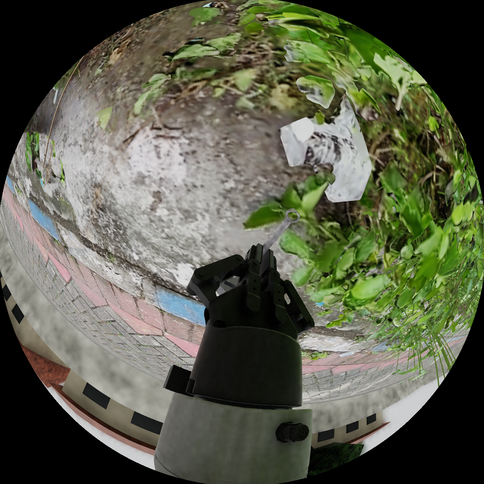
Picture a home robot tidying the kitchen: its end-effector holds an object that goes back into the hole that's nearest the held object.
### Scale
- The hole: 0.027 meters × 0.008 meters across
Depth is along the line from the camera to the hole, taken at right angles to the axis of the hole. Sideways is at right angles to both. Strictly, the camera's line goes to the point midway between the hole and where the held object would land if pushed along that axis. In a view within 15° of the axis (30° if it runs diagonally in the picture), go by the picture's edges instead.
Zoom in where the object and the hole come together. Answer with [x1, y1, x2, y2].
[170, 220, 270, 320]
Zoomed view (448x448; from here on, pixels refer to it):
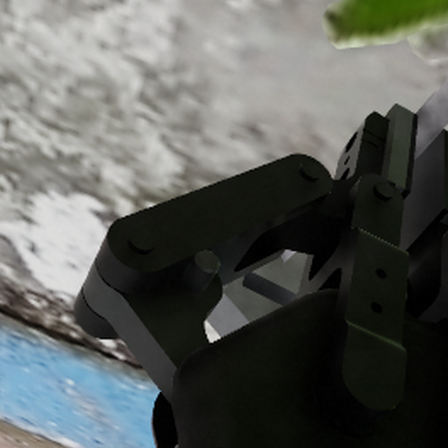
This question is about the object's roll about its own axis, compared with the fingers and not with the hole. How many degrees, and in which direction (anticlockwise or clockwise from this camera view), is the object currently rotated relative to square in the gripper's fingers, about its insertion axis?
10°, clockwise
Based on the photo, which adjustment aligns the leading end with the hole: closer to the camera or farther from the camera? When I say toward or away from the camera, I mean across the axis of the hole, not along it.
closer
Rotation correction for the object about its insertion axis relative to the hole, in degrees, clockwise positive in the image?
-11
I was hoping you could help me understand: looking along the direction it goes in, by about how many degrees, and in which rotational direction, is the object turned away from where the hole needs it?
11° clockwise
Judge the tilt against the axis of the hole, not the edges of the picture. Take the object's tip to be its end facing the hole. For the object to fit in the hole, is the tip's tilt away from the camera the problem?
Yes
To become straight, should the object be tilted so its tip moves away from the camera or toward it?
It should be tilted so its tip moves toward the camera.
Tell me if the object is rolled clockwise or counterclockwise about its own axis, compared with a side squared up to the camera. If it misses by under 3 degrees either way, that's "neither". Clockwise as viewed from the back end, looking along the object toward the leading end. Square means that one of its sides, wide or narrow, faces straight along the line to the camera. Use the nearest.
counterclockwise
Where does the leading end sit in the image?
[299, 268]
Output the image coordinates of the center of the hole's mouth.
[276, 293]
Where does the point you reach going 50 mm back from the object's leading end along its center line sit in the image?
[369, 190]
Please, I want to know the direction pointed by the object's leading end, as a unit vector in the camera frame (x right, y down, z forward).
[-0.45, 0.64, 0.63]
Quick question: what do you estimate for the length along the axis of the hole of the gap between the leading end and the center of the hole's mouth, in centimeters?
1.51 cm
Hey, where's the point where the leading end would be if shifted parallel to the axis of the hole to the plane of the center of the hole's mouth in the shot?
[279, 290]
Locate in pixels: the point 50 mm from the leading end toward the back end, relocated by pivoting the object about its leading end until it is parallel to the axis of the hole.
[375, 183]
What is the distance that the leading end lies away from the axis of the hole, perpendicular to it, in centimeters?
0.22 cm
